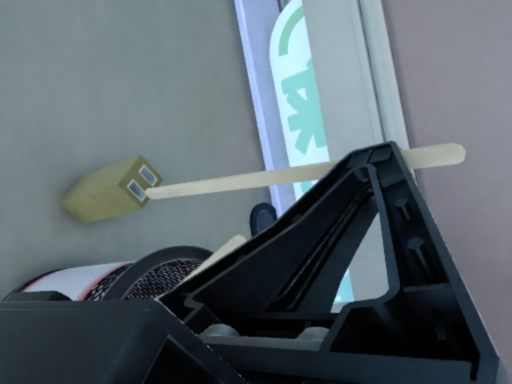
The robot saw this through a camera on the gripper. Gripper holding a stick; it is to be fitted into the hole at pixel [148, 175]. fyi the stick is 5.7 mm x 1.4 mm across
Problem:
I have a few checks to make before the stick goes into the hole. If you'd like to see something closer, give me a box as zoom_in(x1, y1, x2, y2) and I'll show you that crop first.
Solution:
zoom_in(80, 140, 200, 260)
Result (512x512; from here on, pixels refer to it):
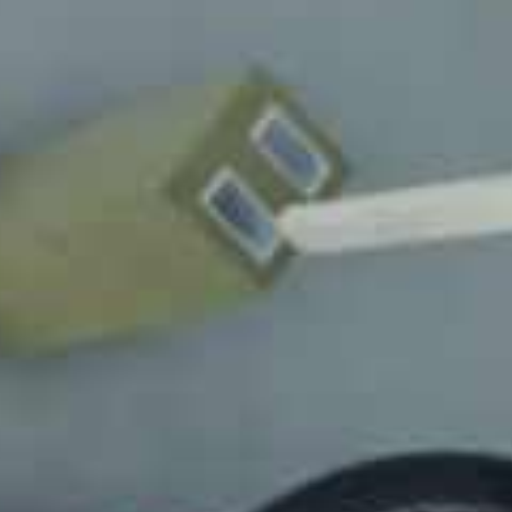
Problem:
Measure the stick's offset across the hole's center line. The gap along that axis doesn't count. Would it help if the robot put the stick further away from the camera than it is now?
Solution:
Yes
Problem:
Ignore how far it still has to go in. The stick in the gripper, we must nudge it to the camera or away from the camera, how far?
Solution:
Away from the camera, 11 mm.
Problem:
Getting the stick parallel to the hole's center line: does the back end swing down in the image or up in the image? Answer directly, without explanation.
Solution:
up
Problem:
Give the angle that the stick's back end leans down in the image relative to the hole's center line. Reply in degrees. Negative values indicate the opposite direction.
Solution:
4
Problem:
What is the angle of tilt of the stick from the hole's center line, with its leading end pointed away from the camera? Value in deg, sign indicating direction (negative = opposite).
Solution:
6
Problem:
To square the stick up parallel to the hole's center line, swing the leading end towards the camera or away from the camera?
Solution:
towards
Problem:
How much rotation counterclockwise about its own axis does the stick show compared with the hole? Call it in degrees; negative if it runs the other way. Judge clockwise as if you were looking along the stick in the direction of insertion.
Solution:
0
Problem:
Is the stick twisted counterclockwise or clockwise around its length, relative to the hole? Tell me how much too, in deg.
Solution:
0 degrees
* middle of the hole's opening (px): (291, 151)
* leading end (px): (287, 231)
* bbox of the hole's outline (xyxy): [257, 112, 324, 190]
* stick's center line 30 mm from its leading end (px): (454, 209)
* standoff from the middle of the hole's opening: 0.009 m
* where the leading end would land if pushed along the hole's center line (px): (239, 244)
